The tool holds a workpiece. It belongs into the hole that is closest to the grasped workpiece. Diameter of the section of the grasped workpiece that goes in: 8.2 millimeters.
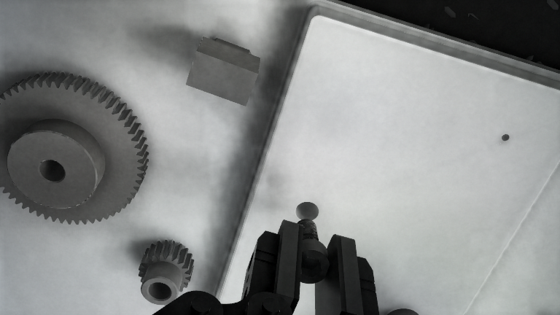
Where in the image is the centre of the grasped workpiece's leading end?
(305, 228)

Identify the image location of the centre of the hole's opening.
(306, 211)

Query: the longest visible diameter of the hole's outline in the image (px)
23 px

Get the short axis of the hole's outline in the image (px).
19 px

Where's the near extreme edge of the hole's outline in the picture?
(306, 202)

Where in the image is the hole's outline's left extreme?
(295, 212)

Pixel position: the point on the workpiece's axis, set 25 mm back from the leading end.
(309, 262)

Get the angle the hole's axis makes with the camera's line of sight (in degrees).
34.2°

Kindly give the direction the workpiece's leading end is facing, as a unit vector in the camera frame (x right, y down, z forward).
[-0.02, -0.33, 0.94]

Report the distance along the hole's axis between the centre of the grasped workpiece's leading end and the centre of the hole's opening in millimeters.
13.6 mm

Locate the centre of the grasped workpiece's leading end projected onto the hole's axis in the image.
(307, 232)

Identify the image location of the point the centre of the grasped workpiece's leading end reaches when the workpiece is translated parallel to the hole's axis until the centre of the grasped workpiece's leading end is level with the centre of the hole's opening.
(304, 208)

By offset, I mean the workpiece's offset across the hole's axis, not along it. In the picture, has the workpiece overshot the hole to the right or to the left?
It has overshot to the left.

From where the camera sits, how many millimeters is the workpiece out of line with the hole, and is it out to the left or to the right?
0.8 mm, to the left

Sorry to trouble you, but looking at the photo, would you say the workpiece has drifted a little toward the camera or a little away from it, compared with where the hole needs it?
toward

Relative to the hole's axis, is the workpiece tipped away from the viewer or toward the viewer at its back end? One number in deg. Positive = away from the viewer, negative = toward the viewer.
-9.4

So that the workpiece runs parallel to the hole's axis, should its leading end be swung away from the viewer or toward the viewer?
toward
